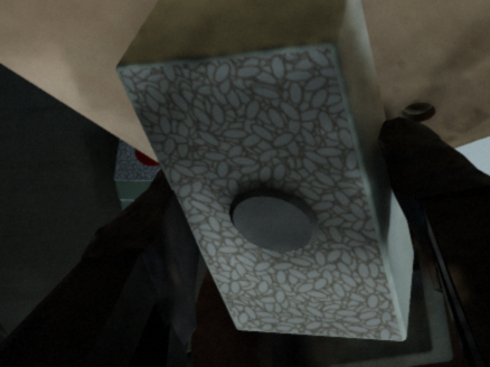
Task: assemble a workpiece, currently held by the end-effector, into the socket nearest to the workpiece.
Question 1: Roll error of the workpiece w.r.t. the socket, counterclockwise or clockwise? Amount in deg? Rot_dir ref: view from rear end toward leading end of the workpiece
Clockwise, 7.8°

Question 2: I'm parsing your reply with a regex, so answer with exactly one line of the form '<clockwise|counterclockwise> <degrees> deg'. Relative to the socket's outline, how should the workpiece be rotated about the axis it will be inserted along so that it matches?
counterclockwise 7.8 deg

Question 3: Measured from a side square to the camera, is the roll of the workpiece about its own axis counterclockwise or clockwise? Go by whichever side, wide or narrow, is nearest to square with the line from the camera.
Clockwise

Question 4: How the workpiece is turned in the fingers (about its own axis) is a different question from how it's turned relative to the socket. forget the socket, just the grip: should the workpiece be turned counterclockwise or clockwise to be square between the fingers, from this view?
counterclockwise

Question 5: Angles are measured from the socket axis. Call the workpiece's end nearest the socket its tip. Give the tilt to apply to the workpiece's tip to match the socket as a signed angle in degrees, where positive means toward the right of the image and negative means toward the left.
+12.4°

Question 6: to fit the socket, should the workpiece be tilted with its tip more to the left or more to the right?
right

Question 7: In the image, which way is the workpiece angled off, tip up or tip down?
Tip down

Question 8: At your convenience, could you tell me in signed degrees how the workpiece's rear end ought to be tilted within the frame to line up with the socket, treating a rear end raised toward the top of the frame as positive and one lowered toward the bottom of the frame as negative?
-15.0°

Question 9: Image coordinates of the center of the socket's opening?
(343, 310)

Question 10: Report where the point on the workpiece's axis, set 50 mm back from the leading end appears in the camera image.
(266, 112)

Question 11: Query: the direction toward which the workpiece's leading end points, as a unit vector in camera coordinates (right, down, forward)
[0.31, 0.78, 0.55]

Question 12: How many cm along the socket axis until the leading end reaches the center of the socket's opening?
1.04 cm

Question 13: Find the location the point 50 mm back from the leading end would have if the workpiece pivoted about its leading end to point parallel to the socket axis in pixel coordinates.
(205, 184)

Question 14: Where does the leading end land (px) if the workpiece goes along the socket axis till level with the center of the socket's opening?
(344, 309)
